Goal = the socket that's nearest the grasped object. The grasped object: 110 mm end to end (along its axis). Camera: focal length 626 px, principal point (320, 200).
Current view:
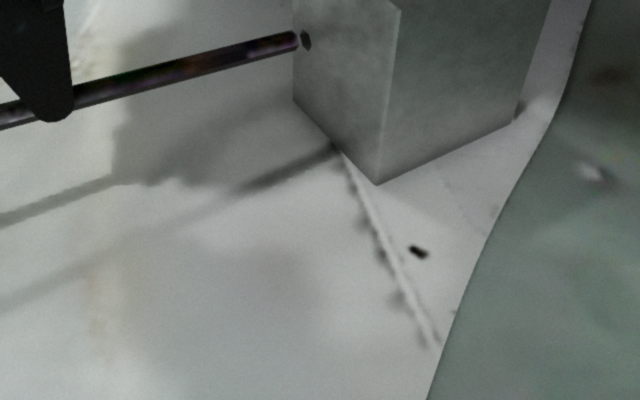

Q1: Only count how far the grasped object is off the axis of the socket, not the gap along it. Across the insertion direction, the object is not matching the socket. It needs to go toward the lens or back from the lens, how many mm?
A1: Back from the lens, 1.3 mm.

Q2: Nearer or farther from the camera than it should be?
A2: nearer

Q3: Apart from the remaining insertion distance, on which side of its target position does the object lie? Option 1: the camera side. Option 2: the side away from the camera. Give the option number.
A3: 1

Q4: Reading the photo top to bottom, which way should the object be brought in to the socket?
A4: Toward the bottom

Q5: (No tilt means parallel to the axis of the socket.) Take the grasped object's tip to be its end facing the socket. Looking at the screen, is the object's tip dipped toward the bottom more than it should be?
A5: Yes

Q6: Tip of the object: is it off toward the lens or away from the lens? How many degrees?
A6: Away from the lens, 3°

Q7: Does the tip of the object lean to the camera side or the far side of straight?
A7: It leans to the far side, by 3°.

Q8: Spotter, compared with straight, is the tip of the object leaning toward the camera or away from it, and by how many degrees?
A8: Away from the camera, 3°
